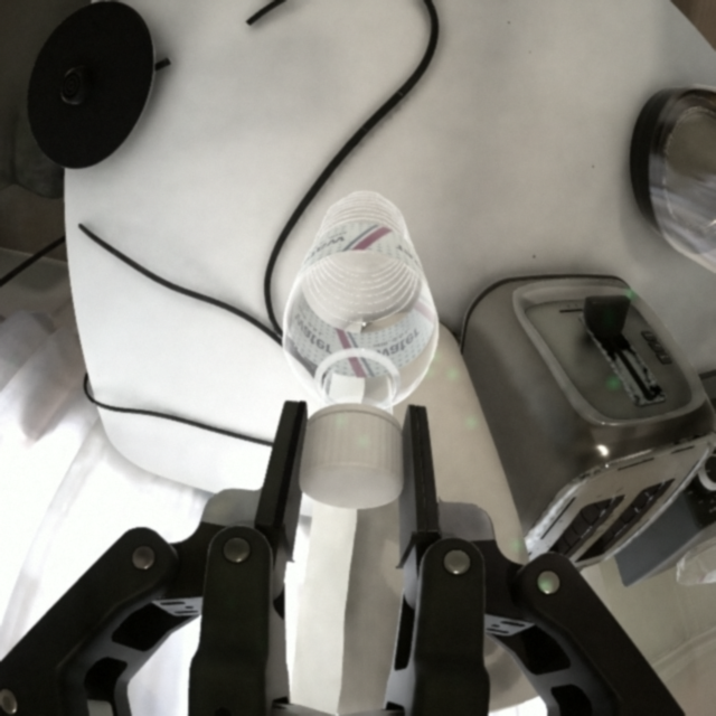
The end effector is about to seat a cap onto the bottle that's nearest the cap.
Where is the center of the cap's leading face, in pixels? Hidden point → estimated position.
x=353, y=433

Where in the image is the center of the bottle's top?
x=355, y=422

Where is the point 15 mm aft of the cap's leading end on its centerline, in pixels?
x=351, y=480

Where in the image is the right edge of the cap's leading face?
x=401, y=435

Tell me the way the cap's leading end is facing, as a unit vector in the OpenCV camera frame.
[0.03, -0.68, 0.73]

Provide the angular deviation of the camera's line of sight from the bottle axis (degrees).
48°

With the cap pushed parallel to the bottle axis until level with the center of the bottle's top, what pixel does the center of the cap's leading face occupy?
x=353, y=421

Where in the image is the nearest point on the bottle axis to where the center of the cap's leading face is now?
x=354, y=435

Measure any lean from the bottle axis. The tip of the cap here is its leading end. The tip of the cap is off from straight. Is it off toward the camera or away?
toward

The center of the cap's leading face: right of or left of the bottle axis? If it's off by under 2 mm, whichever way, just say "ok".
ok
